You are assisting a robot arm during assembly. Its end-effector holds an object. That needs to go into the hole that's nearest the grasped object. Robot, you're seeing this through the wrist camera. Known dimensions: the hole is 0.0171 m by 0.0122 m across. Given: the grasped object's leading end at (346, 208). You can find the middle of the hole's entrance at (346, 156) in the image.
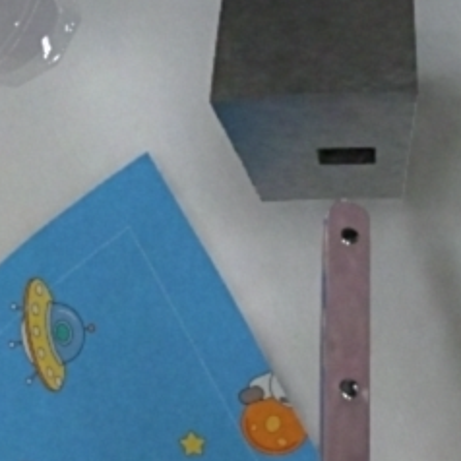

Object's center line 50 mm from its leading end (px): (344, 365)
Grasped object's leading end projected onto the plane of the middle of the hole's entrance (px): (346, 161)
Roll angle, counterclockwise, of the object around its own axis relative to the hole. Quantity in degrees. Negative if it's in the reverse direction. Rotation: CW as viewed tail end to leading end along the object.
-21
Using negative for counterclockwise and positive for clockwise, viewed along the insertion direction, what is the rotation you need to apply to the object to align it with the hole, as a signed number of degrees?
-21°
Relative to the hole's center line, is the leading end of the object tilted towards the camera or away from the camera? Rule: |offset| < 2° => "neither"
Away
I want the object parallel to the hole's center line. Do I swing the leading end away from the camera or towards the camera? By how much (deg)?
Towards, 12°
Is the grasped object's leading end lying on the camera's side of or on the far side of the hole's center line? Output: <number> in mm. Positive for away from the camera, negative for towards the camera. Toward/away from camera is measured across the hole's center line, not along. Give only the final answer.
3.6
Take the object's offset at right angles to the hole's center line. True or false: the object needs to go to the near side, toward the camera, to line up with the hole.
True
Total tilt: 12°
